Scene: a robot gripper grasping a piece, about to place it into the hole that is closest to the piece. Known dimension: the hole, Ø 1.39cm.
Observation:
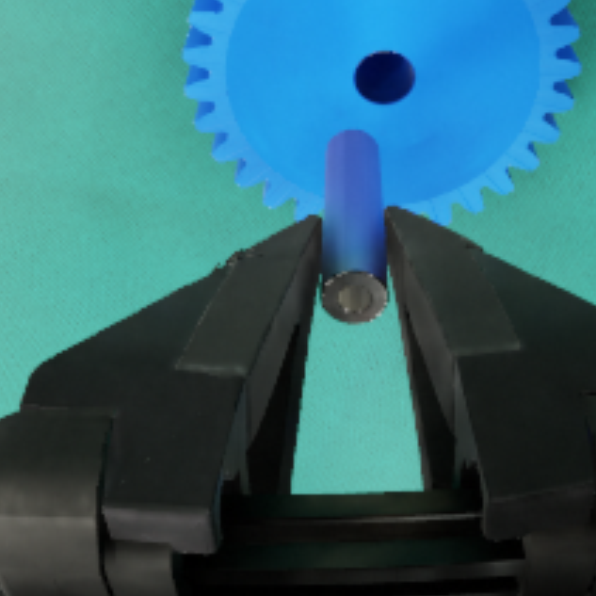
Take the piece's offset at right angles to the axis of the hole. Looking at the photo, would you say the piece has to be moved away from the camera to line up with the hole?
No
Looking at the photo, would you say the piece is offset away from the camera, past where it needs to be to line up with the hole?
Yes
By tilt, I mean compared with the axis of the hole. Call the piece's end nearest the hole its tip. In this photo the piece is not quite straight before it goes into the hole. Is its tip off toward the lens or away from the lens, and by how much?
Away from the lens, 4.1°
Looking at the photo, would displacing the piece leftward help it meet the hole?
No
